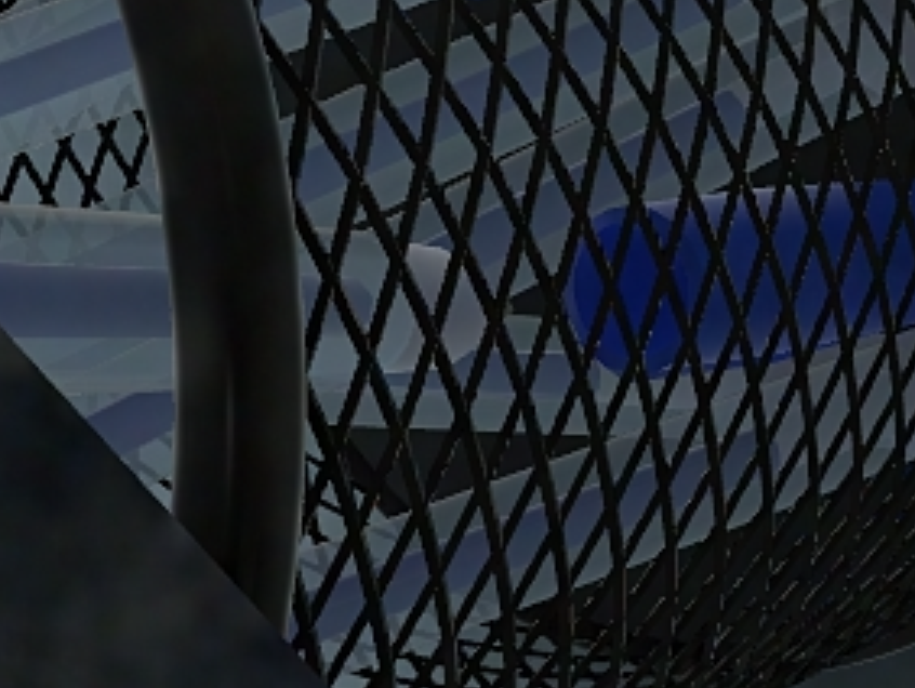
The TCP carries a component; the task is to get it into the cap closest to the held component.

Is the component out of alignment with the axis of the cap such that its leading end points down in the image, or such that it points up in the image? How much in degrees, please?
3.1° down

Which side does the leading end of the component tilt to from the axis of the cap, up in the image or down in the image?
down

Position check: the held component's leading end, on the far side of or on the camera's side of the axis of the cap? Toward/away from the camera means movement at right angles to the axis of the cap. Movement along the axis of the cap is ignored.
far side

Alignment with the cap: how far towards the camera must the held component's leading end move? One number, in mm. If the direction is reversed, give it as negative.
+6.4

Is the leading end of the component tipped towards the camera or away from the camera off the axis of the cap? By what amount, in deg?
18.7° away

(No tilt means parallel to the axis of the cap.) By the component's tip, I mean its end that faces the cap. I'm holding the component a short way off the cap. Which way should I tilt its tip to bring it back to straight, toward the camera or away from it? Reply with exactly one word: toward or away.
toward
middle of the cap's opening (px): [630, 289]
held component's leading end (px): [508, 309]
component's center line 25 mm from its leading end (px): [344, 305]
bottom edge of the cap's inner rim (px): [642, 358]
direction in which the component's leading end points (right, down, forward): [0.48, 0.07, 0.88]
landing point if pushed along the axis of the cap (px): [537, 304]
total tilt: 18.9°
